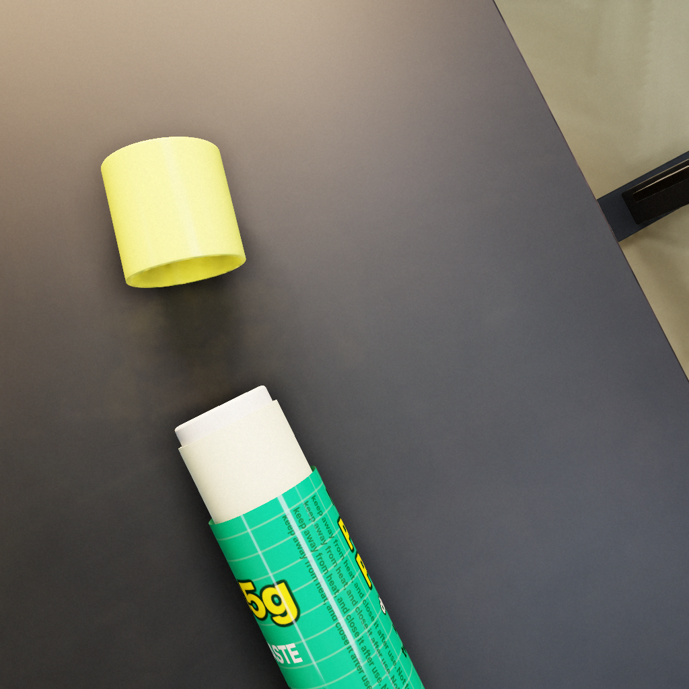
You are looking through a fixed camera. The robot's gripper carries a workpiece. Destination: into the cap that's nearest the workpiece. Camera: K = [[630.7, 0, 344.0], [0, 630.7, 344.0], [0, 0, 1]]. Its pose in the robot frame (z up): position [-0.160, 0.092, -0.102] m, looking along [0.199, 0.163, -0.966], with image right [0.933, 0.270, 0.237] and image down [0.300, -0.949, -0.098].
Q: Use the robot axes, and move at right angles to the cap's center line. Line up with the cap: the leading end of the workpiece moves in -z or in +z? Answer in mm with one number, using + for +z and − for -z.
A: +0.2

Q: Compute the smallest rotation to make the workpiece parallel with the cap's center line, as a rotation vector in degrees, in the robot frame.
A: [1, 1, -13]

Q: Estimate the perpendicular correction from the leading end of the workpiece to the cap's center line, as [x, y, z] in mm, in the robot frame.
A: [-0.2, -0.1, 0.2]

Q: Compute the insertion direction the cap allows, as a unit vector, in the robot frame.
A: [-0.50, 0.86, 0.00]

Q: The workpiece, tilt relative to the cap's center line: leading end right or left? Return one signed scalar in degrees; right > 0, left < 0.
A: -13

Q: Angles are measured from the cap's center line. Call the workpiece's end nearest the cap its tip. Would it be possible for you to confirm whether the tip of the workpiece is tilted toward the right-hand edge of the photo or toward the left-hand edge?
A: It is tilted toward the left-hand edge.

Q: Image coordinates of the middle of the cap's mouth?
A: (187, 272)

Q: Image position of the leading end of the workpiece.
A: (219, 406)

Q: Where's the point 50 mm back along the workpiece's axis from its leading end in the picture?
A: (307, 584)

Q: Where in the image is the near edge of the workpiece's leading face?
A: (219, 405)

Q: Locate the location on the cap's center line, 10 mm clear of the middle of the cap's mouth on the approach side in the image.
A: (196, 310)

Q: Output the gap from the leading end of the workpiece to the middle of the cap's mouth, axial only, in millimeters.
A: 34.9 mm

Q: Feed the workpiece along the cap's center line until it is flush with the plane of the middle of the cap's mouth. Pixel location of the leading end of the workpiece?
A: (188, 272)

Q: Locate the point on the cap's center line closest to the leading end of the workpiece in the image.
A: (218, 406)

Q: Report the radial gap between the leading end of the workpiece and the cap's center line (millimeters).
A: 0.3 mm
